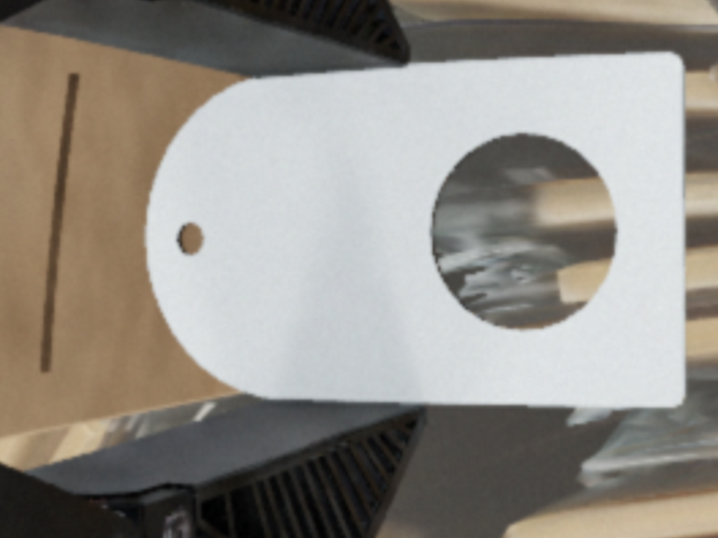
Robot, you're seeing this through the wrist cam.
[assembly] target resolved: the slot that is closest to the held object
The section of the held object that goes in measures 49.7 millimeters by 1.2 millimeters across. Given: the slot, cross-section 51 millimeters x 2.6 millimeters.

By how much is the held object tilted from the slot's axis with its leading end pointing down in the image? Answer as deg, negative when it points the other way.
9.9
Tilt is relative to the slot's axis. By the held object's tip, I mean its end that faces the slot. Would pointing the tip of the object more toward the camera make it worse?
Yes
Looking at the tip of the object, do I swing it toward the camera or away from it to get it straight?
Away
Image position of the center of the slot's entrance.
(56, 224)
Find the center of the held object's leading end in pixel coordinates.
(147, 240)
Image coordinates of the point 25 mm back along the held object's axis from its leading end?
(280, 236)
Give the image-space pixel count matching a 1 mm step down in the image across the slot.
5.9
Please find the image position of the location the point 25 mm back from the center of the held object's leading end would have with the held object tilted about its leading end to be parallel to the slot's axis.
(269, 263)
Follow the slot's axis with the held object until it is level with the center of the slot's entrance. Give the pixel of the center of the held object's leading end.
(55, 222)
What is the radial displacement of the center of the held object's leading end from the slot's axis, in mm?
0
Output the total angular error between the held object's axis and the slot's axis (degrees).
11.2
